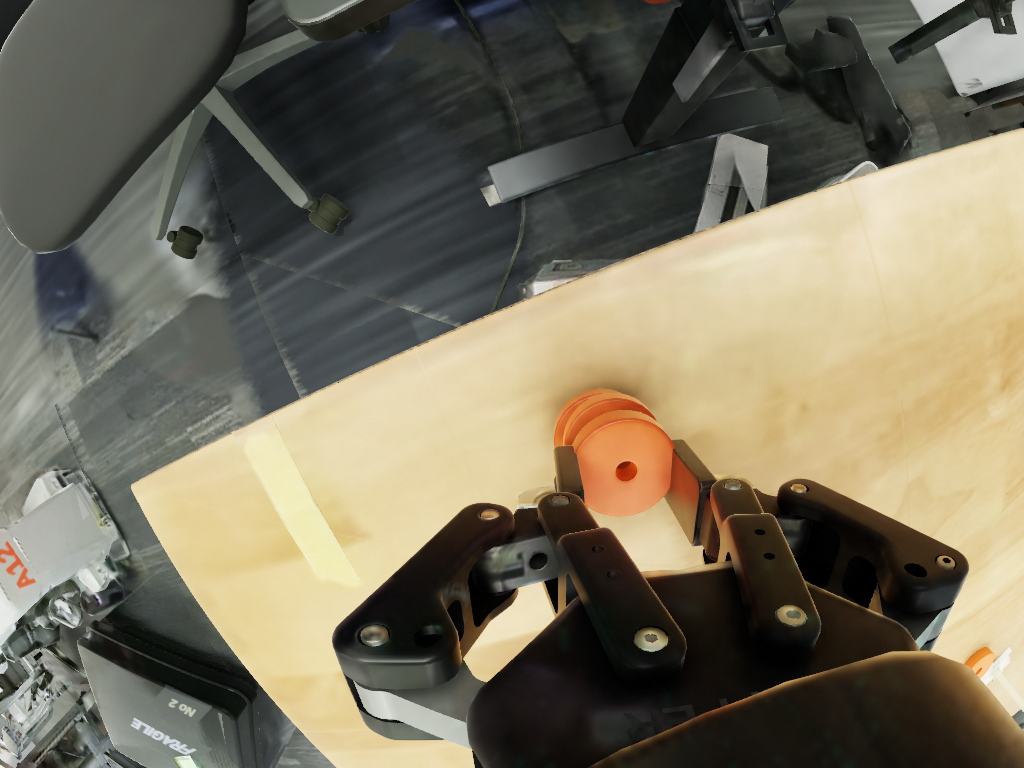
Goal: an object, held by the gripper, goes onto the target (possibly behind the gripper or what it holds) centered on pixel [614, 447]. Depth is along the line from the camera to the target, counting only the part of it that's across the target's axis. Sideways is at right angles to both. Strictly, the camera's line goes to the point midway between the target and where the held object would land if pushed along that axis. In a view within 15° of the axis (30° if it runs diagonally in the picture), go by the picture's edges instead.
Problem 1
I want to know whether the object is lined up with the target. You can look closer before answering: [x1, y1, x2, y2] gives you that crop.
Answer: [520, 370, 720, 570]
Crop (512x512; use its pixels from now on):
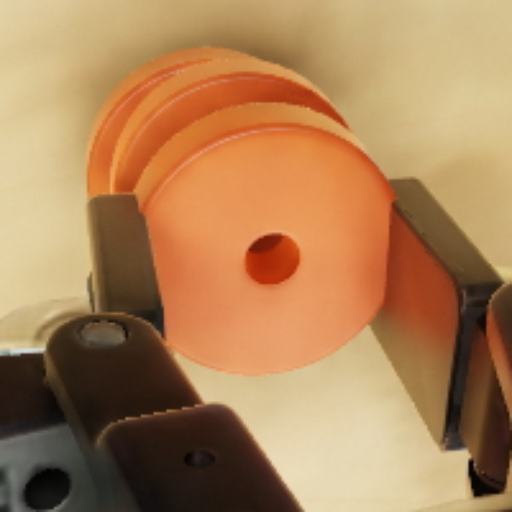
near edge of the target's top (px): (195, 82)
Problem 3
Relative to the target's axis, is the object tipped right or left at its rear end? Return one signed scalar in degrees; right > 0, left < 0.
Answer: 1
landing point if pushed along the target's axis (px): (250, 210)
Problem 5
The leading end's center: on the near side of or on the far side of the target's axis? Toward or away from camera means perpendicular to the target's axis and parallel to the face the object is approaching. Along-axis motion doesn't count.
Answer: far side
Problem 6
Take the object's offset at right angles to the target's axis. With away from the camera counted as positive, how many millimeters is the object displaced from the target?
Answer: 2 mm
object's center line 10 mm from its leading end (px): (269, 257)
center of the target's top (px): (241, 199)
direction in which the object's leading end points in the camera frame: [0.03, -0.26, 0.96]
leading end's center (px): (256, 226)
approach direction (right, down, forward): [0.07, -0.22, 0.97]
